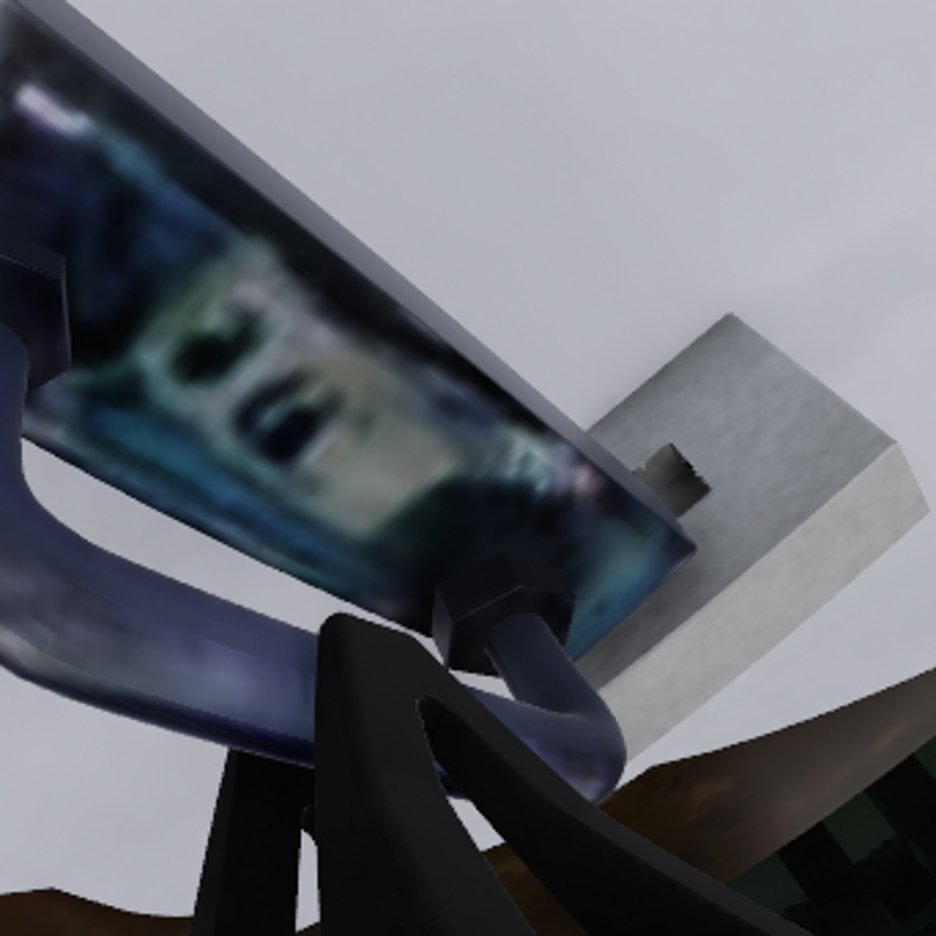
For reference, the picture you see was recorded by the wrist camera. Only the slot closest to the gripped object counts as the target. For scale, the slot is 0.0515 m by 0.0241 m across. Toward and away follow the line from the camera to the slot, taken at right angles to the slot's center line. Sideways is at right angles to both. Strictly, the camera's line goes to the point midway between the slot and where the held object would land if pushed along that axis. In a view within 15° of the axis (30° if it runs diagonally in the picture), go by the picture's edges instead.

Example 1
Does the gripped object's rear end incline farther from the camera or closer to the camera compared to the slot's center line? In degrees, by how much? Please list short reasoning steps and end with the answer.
Leading end at (604, 589)
50 mm back along its center line: (464, 509)
If it were straight, that would be at (479, 469)
The difference has a component of 14.8 px closer to the camera
At about 2.92 px/mm, that's 14.8 / 2.92 = 5.1 mm
Its rear end leans asin(5.1 / 50) = 6° that way, so its leading end points farther from the camera
Answer: 6° closer

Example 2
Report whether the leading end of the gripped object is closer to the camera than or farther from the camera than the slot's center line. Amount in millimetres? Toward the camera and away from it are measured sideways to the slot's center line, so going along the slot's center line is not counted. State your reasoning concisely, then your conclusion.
Leading end at (604, 589), slot at (613, 528)
Gap along the axis ≈ 5.3 mm
Pushed straight in, it lands at (615, 599)
Its miss has a component of 52.2 px closer to the camera
Scale that way ≈ 2.85 px/mm
Offset = 52.2 / 2.85 = 18.3 mm
Answer: 18.3 mm closer

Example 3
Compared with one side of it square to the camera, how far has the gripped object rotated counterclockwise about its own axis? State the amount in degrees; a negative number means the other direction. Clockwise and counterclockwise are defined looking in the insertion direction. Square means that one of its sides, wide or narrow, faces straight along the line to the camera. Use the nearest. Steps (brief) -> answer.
Across its leading end, its midline runs from (533, 654) to (678, 520)
Square to the camera, that would run from (553, 677) to (654, 501)
So it's rolled about 22° clockwise
Answer: -22
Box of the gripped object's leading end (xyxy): [516, 491, 701, 687]
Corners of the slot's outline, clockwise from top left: (521, 563), (669, 441), (713, 489), (553, 620)
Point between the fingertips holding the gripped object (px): (322, 675)
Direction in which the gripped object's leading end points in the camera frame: [0.56, 0.47, 0.69]
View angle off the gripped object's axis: 39°
